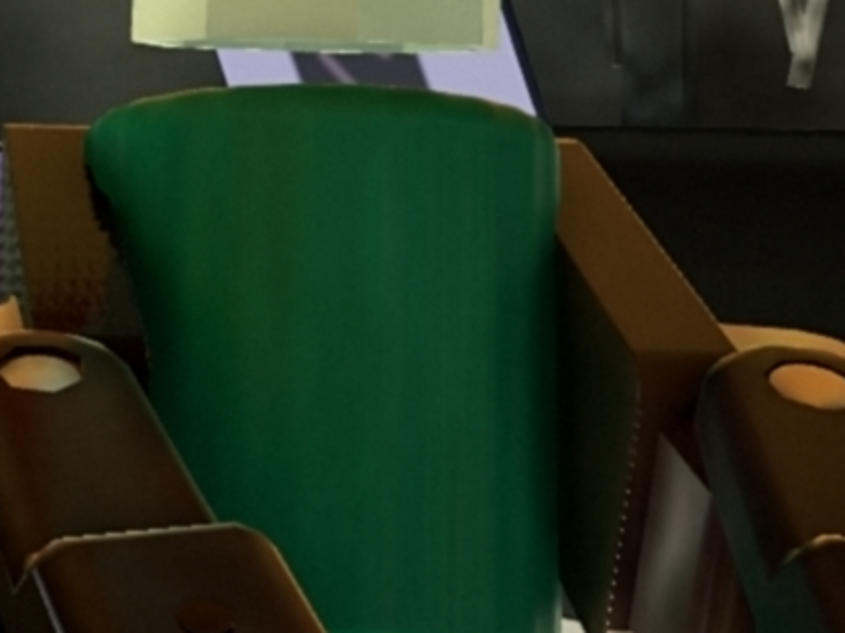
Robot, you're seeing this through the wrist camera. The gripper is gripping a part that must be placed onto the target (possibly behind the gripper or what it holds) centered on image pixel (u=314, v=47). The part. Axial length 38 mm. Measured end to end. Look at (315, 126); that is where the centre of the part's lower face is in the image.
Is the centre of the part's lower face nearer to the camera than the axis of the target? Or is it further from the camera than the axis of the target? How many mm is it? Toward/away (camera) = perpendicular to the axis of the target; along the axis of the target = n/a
Unclear from this view: probably between 27.0 mm nearer and 8.0 mm nearer. I'd look again from closer, or from another side.
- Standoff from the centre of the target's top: 6.4 mm
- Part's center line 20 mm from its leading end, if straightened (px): (311, 394)

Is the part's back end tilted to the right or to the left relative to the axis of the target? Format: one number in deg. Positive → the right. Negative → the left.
0.8

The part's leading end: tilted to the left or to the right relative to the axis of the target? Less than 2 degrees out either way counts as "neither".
neither

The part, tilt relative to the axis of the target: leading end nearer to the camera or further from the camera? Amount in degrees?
11.4 degrees further
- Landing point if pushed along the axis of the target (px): (317, 42)
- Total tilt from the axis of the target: 11.4 degrees
